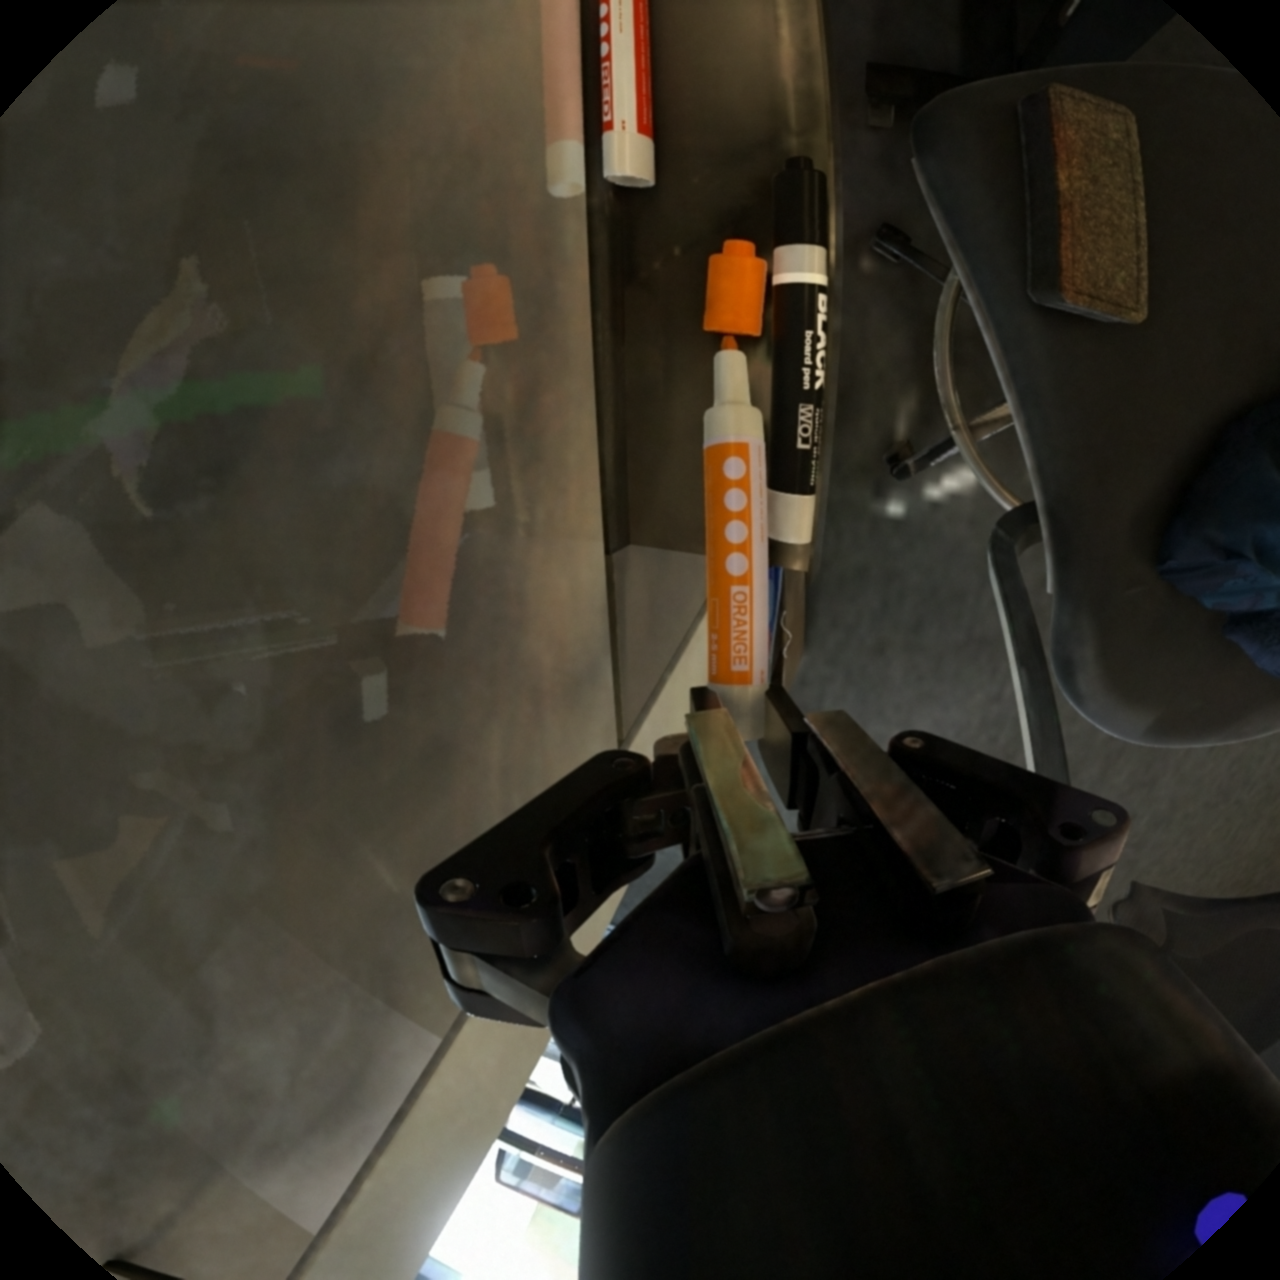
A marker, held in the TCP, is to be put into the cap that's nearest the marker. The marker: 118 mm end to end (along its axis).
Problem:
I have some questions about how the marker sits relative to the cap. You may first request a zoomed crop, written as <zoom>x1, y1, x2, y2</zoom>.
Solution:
<zoom>660, 300, 790, 430</zoom>
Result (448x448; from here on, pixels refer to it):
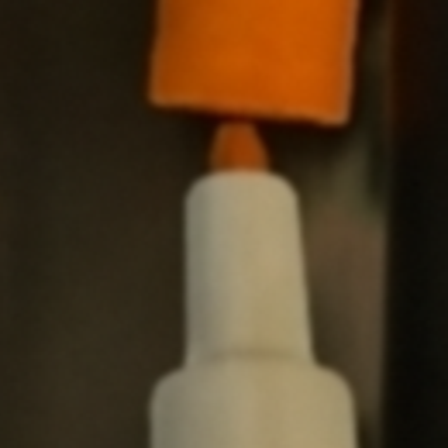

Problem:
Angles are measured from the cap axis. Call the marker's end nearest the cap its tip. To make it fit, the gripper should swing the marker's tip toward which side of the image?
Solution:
Right

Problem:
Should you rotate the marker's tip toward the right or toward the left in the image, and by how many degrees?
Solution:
Toward the right, 8°

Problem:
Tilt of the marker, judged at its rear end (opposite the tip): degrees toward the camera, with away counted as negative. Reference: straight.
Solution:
25°

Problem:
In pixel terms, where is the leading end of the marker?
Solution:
(236, 126)

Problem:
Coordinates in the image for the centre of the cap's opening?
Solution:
(247, 111)

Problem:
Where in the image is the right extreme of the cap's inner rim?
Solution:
(325, 120)

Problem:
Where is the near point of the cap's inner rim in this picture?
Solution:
(248, 108)

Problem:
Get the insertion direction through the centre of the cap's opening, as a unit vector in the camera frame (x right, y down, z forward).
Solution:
[0.06, -0.87, -0.49]

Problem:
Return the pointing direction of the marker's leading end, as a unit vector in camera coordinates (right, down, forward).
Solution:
[-0.01, -1.00, -0.06]

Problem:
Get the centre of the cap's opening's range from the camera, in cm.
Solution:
18.6 cm

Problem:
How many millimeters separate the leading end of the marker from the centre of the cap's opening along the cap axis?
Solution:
1.8 mm

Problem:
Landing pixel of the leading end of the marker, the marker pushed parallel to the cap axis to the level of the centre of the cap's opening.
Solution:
(238, 106)

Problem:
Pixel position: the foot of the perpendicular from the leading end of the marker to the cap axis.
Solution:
(245, 130)
